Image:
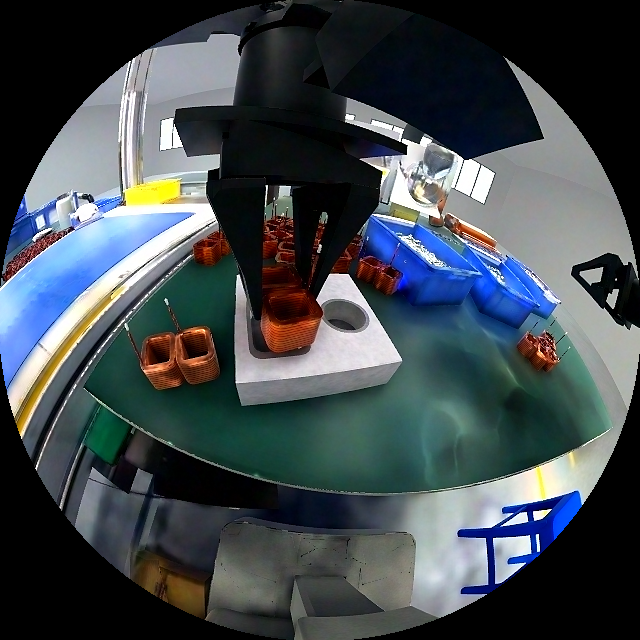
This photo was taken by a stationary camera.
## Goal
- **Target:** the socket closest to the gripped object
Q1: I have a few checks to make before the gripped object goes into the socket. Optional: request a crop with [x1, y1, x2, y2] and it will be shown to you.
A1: [140, 160, 360, 380]
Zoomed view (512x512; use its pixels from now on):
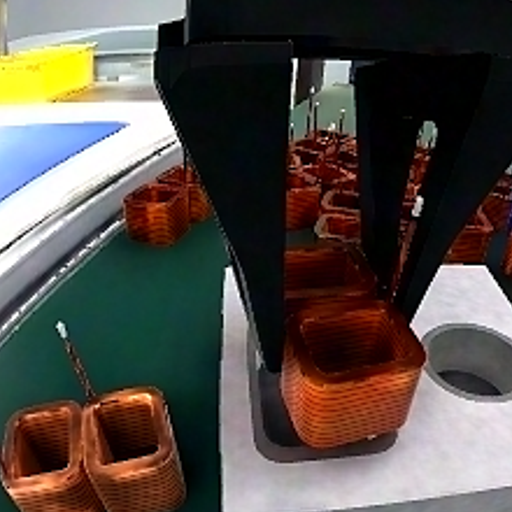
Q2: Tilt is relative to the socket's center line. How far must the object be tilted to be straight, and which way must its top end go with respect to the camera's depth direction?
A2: 3 degrees, top end away from the camera
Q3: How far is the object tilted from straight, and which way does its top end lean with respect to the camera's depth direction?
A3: 3 degrees, top end toward the camera
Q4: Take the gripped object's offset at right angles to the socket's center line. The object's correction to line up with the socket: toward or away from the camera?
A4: Away
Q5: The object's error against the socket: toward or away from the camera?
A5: Toward
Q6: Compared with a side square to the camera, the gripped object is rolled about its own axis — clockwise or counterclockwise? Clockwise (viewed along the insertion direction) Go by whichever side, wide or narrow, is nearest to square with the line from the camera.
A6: counterclockwise
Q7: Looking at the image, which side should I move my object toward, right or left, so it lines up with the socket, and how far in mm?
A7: Left, 3.6 mm
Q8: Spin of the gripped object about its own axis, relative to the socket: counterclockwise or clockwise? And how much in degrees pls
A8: 11° counterclockwise
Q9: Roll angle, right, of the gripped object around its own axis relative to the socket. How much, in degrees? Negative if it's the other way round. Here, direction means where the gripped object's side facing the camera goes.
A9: 11
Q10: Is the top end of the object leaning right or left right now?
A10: Right
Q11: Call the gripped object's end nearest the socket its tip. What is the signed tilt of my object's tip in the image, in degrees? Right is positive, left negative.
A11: -2°
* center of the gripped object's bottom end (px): (326,364)
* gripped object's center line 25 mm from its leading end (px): (334,292)
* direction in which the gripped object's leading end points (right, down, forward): [-0.20, 0.69, 0.70]
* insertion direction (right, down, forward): [-0.17, 0.73, 0.66]
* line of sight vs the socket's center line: 47°
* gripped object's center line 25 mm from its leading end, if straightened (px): (332,288)
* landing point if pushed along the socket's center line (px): (325,376)
